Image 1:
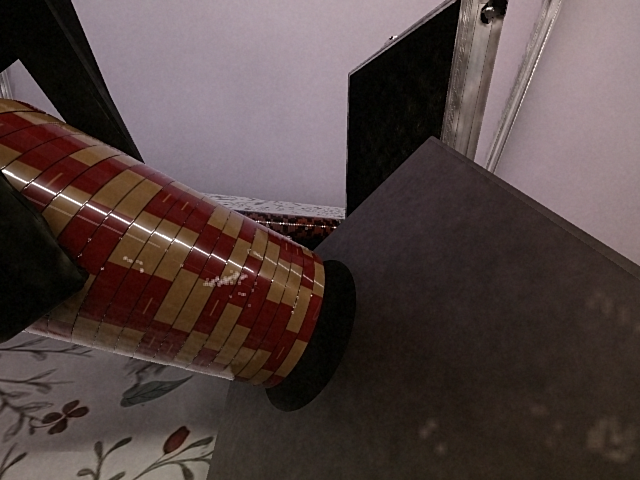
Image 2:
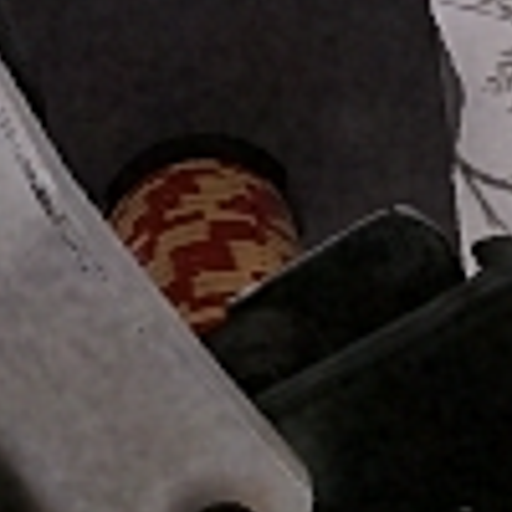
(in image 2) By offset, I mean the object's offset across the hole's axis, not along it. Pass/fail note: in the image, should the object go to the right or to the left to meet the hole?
To the right
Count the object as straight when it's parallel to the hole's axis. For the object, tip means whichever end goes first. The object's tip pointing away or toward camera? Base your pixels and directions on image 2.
toward
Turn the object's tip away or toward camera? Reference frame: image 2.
away
